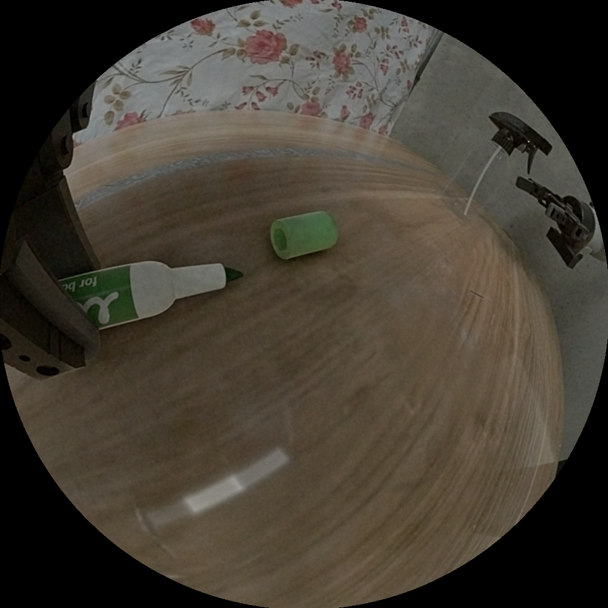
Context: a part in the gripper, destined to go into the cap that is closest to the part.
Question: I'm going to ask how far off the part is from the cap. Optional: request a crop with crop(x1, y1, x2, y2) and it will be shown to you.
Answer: crop(160, 190, 370, 400)
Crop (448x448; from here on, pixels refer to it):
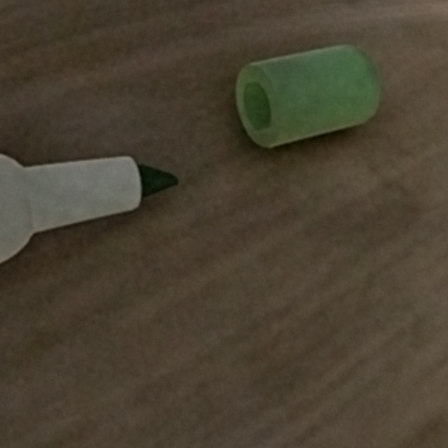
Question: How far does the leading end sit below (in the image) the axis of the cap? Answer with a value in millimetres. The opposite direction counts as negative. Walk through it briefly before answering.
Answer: Leading end at [175, 178], cap at [256, 106]
Gap along the axis ≈ 19.5 mm
Pushed straight in, it lands at [278, 144]
Its miss has a component of 42.9 px toward the bottom of the picture
Scale that way ≈ 5.59 px/mm
Offset = 42.9 / 5.59 = 7.7 mm
Answer: 7.7
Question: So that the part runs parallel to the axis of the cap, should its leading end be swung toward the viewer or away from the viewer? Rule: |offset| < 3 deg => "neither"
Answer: Toward
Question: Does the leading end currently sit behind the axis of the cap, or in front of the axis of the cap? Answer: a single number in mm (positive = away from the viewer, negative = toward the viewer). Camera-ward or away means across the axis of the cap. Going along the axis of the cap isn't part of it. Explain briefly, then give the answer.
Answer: Leading end at [175, 178], cap at [256, 106]
Gap along the axis ≈ 19.5 mm
Pushed straight in, it lands at [278, 144]
Its miss has a component of 10.8 px toward the viewer
Scale that way ≈ 2.76 px/mm
Offset = 10.8 / 2.76 = 3.9 mm
Answer: -3.9
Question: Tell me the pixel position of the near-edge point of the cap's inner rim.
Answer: [269, 101]
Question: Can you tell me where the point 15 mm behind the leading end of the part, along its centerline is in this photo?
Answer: [81, 193]
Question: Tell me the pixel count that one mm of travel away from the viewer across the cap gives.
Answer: 2.7
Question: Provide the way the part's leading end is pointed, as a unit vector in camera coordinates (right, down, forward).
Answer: [0.78, -0.20, 0.60]
